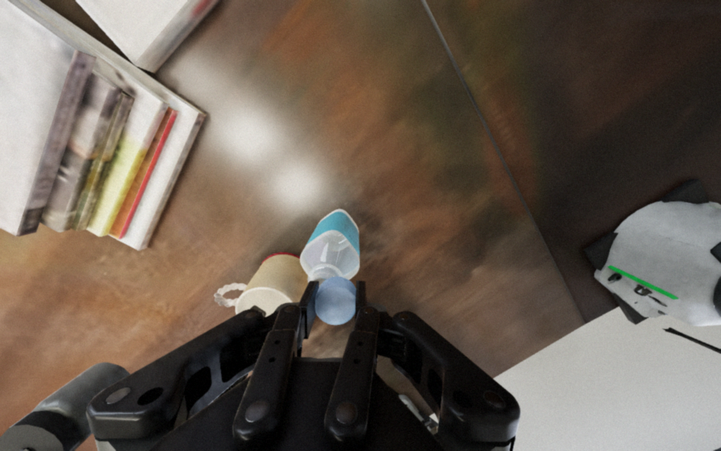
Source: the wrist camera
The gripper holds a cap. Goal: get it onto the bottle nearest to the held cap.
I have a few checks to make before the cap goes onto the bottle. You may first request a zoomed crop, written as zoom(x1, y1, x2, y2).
zoom(300, 240, 400, 340)
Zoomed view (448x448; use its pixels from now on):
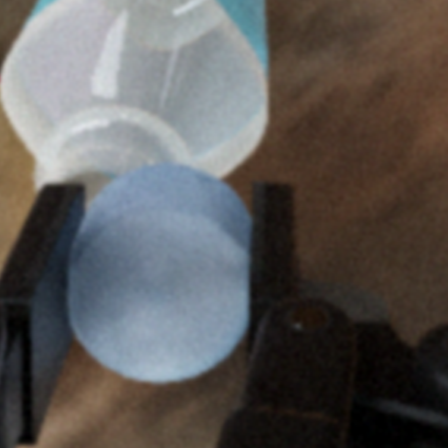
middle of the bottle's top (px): x=102, y=229
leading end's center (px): x=168, y=249
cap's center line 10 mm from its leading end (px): x=162, y=276
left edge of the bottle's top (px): x=29, y=216
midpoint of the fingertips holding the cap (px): x=168, y=236
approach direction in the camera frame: [-0.01, -0.32, 0.95]
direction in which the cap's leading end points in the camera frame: [-0.02, -0.11, 0.99]
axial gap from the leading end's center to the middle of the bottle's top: 11.3 mm
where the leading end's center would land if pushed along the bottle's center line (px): x=173, y=210

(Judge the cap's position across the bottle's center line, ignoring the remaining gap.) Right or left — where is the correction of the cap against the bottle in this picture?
Left

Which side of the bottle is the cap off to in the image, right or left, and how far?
Right, 12.0 mm

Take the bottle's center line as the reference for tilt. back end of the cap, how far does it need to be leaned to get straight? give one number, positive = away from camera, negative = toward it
+12°

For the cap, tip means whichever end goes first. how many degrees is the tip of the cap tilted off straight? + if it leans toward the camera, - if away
-12°

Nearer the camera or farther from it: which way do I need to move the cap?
Farther from it.

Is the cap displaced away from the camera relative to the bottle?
No
